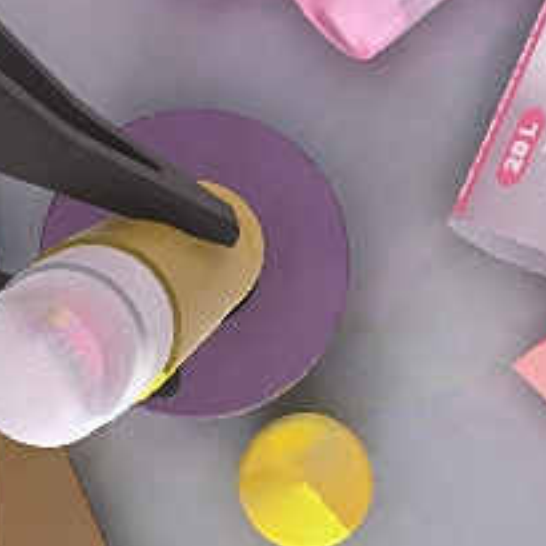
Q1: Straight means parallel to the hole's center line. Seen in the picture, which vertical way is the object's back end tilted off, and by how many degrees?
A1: Down, 16°
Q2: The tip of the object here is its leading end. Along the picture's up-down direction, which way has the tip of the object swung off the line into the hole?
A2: Upward
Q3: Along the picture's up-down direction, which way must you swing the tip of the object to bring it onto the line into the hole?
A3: Downward
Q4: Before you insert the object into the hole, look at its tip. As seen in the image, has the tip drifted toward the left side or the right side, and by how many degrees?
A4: The right side, 9 degrees
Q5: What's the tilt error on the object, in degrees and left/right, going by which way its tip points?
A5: 9° right
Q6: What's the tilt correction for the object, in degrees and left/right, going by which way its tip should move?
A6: 9° left
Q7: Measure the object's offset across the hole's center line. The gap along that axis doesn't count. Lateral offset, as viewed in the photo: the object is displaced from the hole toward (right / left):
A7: Right
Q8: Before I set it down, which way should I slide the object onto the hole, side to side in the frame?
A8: Left
